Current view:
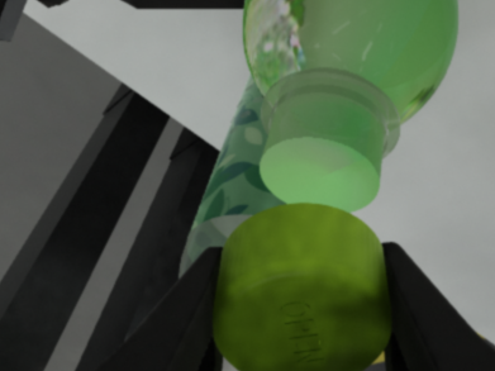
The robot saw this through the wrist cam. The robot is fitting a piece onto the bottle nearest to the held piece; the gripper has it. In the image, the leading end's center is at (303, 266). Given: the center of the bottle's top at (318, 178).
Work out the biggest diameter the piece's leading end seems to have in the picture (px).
165

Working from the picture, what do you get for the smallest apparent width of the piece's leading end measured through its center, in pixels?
119

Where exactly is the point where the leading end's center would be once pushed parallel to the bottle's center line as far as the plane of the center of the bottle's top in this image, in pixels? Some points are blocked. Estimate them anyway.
(319, 179)

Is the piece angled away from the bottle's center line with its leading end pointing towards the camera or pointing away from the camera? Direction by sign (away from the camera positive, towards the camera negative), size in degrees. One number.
14

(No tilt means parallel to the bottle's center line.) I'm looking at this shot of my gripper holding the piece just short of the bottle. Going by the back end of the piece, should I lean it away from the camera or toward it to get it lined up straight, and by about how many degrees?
Away from the camera, 14°

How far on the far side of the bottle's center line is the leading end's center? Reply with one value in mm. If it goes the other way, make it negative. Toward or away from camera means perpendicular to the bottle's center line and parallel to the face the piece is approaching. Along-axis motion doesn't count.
0.3

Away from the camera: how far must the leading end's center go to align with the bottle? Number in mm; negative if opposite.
-0.3

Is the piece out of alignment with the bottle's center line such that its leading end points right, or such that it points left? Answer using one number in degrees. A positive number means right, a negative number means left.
-8
